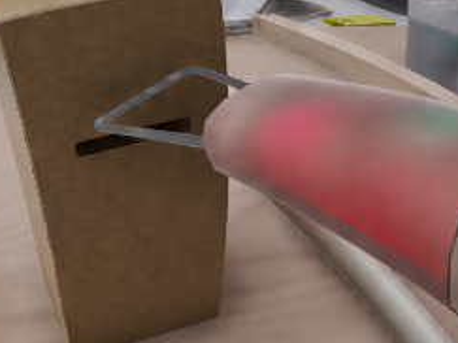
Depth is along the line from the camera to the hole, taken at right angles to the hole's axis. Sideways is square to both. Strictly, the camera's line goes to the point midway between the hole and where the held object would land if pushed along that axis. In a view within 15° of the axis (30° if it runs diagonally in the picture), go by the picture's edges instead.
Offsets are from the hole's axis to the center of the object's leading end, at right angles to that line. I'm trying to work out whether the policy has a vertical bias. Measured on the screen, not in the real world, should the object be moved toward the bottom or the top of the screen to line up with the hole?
Bottom

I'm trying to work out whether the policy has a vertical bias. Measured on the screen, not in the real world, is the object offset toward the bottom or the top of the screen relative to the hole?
Top

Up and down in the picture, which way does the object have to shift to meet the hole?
Down

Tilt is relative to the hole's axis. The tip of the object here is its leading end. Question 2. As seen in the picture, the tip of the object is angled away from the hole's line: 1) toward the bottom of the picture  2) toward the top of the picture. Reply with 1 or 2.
1

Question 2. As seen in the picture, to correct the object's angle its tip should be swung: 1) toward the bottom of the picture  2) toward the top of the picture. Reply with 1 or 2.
2

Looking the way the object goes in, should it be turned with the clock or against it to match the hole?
With it

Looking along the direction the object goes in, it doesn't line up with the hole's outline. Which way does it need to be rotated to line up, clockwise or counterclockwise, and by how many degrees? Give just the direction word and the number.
clockwise 17

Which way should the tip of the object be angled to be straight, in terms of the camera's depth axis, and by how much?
Toward the camera, 10°

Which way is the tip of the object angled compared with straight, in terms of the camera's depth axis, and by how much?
Away from the camera, 10°

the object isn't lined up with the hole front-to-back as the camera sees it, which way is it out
forward, toward the camera

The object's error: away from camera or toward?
Toward the camera.
